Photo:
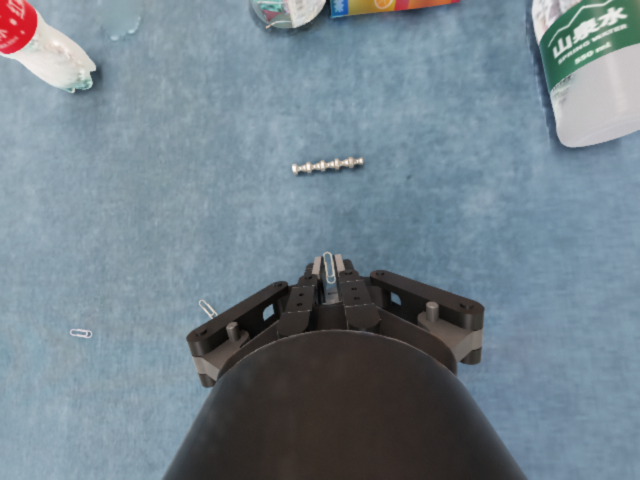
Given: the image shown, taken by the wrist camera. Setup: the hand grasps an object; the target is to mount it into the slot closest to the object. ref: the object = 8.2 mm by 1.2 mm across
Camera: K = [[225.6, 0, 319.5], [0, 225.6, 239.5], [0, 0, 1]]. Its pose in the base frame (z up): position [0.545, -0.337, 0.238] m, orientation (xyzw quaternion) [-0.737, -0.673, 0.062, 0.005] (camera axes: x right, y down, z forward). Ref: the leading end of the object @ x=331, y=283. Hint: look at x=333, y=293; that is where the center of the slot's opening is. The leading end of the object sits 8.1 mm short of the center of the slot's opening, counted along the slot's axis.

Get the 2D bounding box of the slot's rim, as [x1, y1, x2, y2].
[327, 291, 338, 294]

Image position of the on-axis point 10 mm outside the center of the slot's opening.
x=331, y=283

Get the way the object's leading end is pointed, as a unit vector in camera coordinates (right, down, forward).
[0.13, 0.95, 0.28]

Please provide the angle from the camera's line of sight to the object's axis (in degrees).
62 degrees

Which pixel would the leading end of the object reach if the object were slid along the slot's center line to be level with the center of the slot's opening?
x=333, y=291

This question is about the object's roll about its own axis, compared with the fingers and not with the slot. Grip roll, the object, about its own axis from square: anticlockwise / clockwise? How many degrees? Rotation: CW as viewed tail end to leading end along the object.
Hard to tell from this view: somewhere between 17 degrees clockwise and 25 degrees anticlockwise. A closer look or another angle would help.

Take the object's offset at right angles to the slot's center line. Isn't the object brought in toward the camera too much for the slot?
No

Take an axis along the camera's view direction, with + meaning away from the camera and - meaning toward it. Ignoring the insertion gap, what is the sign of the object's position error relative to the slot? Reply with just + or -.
+

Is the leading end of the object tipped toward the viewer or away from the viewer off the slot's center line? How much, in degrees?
Toward, 4 degrees

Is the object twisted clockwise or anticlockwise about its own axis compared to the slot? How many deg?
Unclear from this view: somewhere between 37 degrees clockwise and 6 degrees anticlockwise. I'd look again from closer, or from another side.

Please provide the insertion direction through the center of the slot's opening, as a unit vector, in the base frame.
[0.90, 0.05, -0.44]

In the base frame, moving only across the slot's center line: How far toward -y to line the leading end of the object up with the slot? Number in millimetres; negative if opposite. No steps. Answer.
-0.1

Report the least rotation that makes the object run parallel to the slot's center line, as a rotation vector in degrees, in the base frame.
[1, 4, 2]

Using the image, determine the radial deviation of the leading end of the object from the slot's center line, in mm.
2.3 mm
